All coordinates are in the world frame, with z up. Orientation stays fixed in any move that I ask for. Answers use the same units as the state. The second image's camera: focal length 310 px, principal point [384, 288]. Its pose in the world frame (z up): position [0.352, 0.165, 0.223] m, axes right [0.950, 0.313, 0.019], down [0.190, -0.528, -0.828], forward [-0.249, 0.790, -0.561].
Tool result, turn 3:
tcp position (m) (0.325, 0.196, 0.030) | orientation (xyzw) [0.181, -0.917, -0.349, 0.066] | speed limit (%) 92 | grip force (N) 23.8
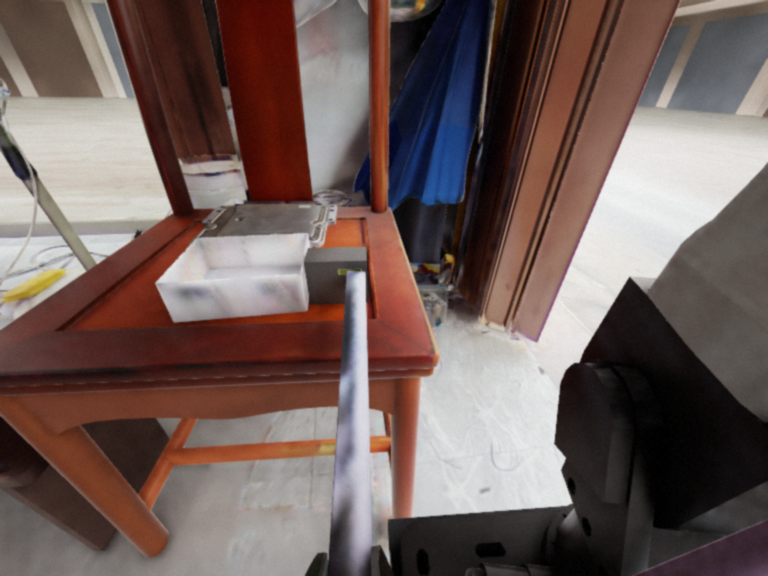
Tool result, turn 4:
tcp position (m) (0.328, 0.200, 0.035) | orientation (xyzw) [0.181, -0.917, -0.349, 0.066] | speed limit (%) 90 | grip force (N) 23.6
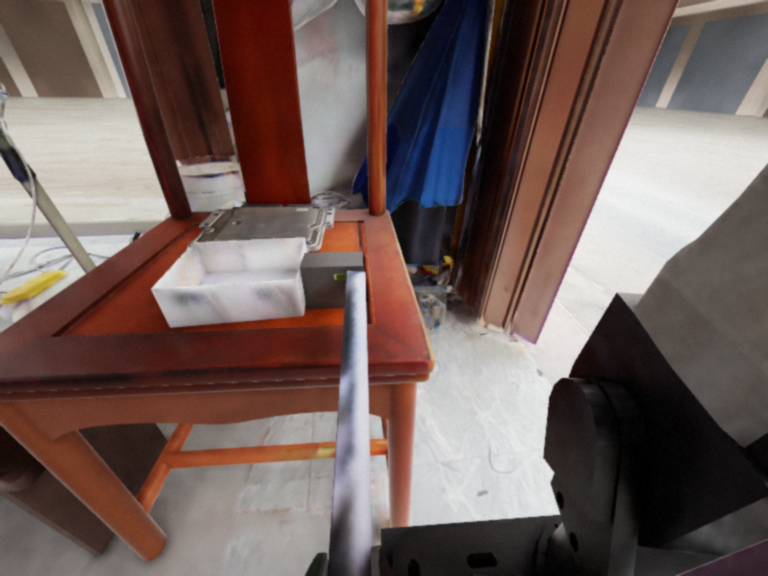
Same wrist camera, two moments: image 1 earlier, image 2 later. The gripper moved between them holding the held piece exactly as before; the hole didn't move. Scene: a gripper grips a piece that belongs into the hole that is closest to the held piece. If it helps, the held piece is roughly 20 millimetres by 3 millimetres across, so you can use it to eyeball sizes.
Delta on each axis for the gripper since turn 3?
(0.003, 0.004, 0.005)
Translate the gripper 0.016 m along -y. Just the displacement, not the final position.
(0.000, -0.016, 0.000)
